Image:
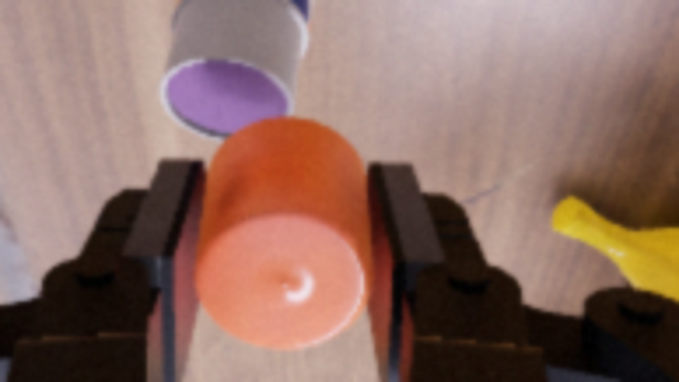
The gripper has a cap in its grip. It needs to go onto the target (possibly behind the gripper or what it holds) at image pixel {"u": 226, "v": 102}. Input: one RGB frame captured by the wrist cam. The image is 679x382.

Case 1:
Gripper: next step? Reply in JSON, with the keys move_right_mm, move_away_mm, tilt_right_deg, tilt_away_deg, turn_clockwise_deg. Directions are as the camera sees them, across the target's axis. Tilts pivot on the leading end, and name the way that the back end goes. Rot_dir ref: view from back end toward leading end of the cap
{"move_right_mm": -12.9, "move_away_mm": 3.4, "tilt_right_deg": -2, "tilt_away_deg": 22, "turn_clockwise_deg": 0}
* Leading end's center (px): (286, 186)
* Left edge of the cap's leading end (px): (206, 174)
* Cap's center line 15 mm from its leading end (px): (284, 241)
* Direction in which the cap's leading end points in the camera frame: [0.00, -0.41, 0.91]
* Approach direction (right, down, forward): [0.10, -0.71, 0.69]
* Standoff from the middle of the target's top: 18.1 mm
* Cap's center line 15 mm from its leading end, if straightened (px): (276, 265)
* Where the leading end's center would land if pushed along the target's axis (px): (298, 102)
